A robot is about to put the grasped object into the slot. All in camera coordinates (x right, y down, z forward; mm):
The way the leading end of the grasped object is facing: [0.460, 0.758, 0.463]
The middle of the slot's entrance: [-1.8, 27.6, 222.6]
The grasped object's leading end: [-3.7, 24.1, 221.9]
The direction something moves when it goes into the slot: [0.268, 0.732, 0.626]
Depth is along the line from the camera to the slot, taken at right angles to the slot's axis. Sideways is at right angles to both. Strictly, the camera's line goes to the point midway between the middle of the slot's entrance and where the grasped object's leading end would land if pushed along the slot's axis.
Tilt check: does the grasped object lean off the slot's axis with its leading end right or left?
Right

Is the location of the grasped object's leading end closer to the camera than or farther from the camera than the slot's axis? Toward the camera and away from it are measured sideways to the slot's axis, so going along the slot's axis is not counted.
Farther

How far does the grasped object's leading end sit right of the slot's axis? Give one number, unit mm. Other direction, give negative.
-0.4

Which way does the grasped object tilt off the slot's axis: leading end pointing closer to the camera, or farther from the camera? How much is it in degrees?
Closer, 11°
